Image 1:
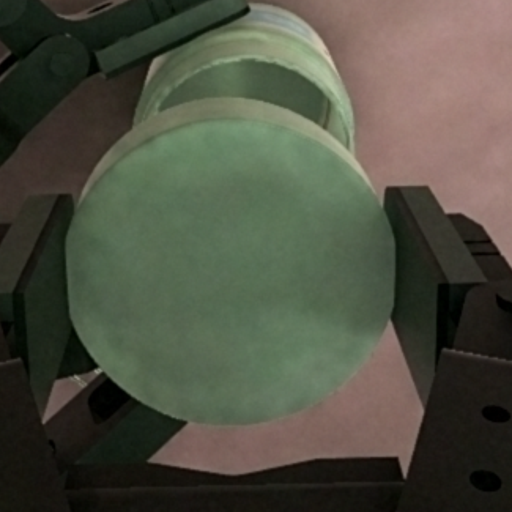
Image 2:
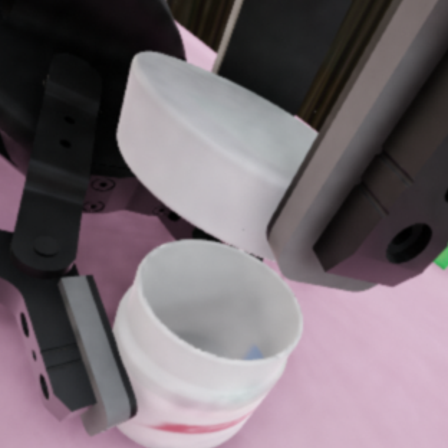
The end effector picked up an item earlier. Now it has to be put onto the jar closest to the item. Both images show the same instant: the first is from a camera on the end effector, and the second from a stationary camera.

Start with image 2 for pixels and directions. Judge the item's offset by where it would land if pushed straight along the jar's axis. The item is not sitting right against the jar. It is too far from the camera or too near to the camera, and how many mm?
Too far from the camera, by 1.2 mm.

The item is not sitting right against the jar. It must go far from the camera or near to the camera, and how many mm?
Near to the camera, by 1.2 mm.

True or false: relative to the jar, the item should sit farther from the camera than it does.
False

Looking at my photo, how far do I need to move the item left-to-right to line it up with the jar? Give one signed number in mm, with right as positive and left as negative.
+5.2 mm

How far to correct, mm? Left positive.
-5.2 mm
